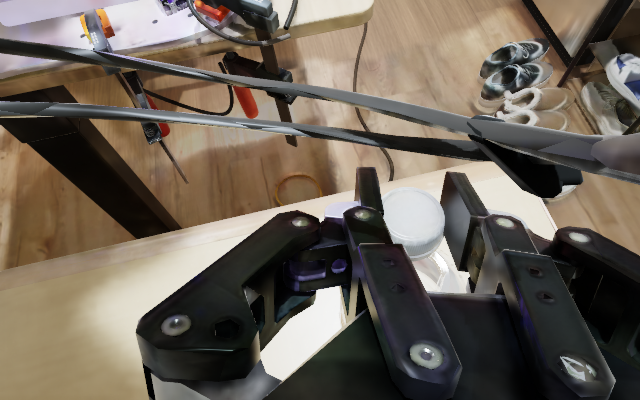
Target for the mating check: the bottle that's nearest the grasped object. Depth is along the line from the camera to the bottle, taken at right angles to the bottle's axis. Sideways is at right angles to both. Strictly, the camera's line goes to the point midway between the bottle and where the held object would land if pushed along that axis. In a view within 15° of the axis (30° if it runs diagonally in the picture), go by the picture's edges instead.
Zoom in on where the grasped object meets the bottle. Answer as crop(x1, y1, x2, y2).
crop(330, 120, 530, 320)
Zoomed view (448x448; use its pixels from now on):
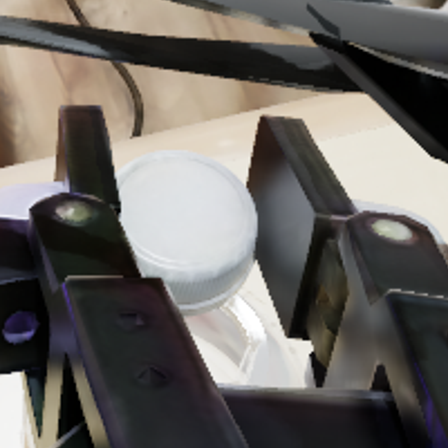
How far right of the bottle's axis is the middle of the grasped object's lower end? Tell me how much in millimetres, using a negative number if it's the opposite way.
-9.1
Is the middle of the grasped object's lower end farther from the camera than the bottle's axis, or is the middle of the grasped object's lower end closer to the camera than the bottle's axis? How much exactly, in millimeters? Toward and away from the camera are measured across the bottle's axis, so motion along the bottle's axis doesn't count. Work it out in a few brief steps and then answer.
Lower end at (167, 243), bottle at (191, 335)
Gap along the axis ≈ 13.4 mm
Pushed straight on, it lands at (160, 271)
Its miss has a component of 49.4 px farther from the camera
Scale that way ≈ 5.01 px/mm
Offset = 49.4 / 5.01 = 9.9 mm
Final answer: 9.9 mm farther
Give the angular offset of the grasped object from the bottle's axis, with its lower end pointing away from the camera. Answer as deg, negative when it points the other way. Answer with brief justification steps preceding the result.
If it were straight, the grasped object would be seen about 24° from end-on
It's seen about 32° from end-on
Its tail end leans 32 - 24 = 8° farther from the camera, so its lower end points closer to the camera
Final answer: -8
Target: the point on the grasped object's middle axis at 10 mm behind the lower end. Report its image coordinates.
(178, 213)
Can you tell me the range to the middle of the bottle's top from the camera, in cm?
18.1 cm
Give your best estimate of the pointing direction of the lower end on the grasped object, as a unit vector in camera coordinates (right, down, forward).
[-0.01, 0.56, 0.83]
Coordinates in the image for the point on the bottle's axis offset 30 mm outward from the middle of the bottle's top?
(217, 274)
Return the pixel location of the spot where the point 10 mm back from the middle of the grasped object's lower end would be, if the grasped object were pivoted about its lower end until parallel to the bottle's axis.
(174, 219)
